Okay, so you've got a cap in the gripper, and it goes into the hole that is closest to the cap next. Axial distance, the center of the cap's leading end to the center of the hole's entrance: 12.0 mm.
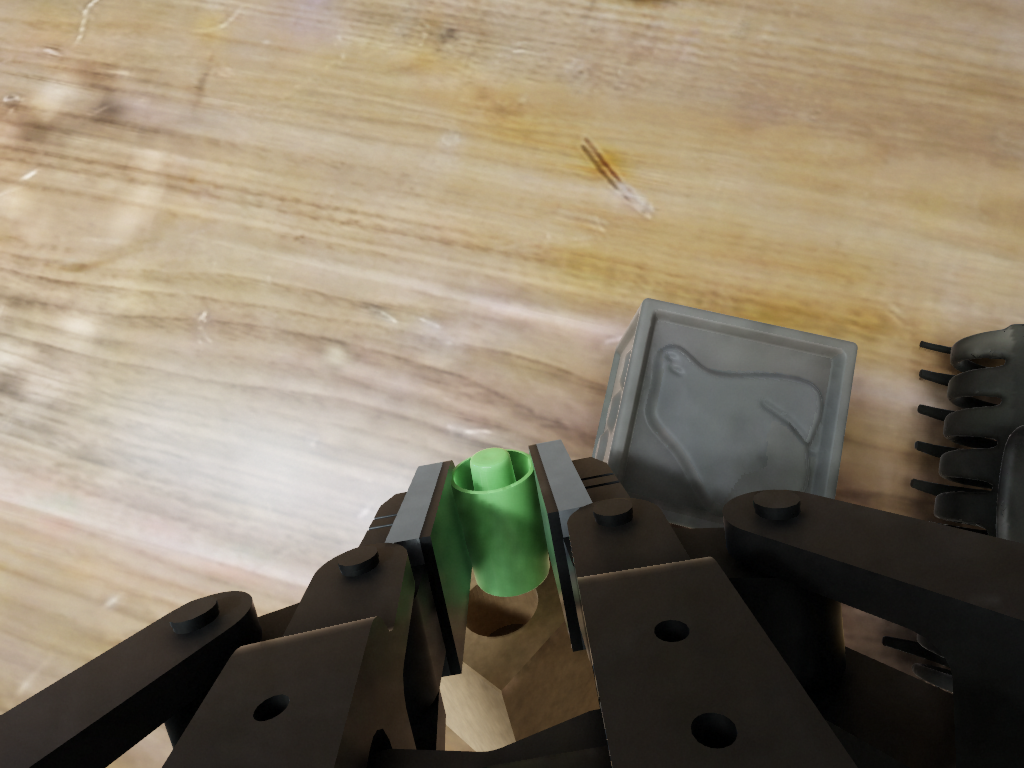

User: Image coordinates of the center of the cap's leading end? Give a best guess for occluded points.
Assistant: (512, 570)
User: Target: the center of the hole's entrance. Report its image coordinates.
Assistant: (499, 603)
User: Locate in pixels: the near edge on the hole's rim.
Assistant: (506, 634)
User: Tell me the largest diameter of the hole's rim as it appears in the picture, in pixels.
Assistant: 79
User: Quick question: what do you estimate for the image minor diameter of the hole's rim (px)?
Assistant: 59
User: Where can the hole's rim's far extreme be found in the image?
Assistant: (493, 576)
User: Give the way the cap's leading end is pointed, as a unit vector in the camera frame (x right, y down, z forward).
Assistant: [0.17, 0.92, 0.34]
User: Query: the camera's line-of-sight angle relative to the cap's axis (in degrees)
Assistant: 52
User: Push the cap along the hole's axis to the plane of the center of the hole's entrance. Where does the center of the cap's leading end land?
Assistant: (523, 612)
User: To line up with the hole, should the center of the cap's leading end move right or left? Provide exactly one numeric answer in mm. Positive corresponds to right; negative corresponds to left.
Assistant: -4.5
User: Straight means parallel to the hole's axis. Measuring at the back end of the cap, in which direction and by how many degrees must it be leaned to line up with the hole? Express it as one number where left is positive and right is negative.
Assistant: +2°
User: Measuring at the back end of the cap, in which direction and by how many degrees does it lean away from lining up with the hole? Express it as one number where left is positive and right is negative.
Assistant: -2°
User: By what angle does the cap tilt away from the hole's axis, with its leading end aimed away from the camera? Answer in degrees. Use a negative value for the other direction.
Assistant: -4
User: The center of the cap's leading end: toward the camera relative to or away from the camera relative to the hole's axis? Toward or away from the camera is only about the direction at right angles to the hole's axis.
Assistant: Toward
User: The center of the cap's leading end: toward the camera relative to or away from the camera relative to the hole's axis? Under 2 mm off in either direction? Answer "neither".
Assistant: Toward
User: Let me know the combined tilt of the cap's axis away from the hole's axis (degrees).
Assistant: 4
